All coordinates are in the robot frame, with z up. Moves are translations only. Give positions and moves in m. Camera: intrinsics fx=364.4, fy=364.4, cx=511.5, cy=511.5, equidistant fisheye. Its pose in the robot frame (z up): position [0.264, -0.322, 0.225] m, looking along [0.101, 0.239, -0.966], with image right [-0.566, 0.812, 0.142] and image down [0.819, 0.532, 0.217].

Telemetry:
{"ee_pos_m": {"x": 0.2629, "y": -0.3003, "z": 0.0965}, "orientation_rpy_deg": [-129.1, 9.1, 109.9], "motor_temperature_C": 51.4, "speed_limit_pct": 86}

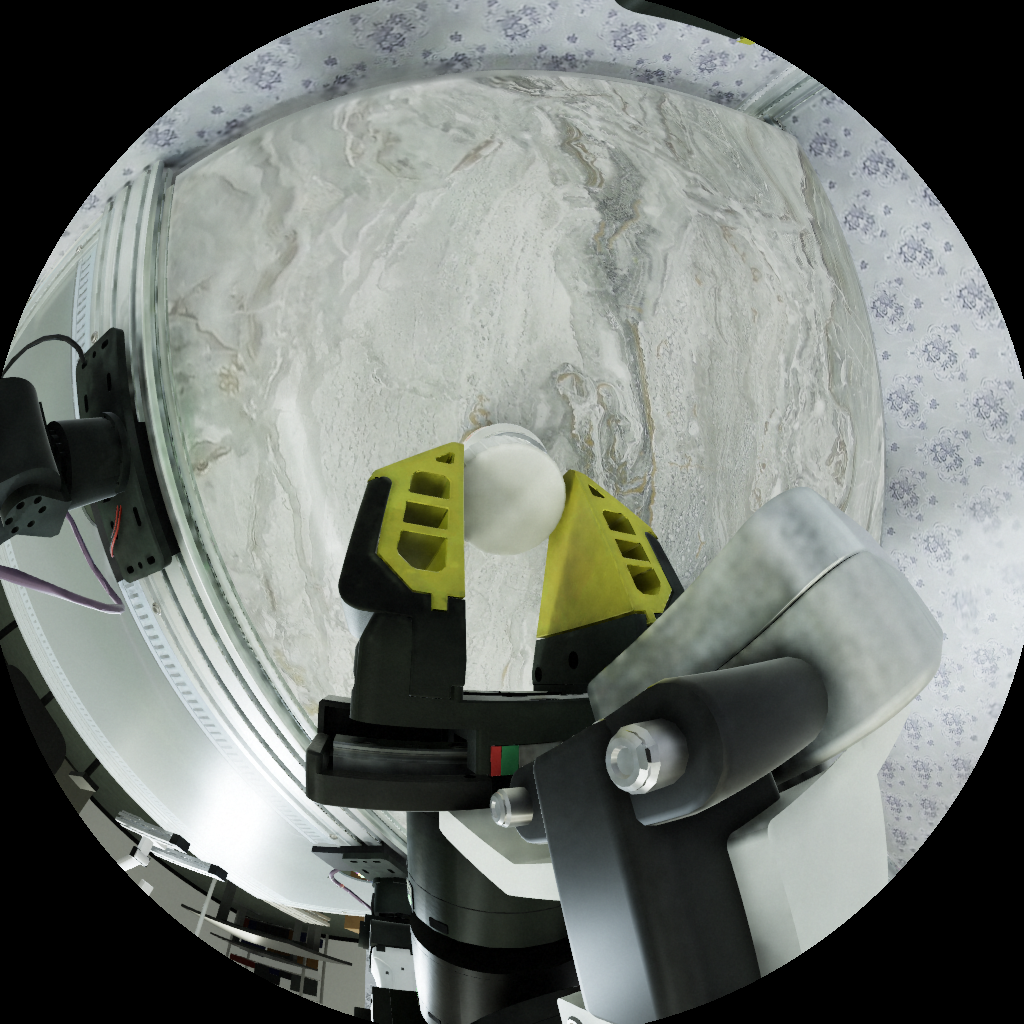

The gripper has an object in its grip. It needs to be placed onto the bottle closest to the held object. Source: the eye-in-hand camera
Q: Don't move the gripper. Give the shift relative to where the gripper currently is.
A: {"x": 0.0000, "y": 0.0000, "z": 0.0000}
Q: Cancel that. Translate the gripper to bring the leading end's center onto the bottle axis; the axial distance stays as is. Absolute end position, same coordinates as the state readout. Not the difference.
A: {"x": 0.2566, "y": -0.2980, "z": 0.0965}
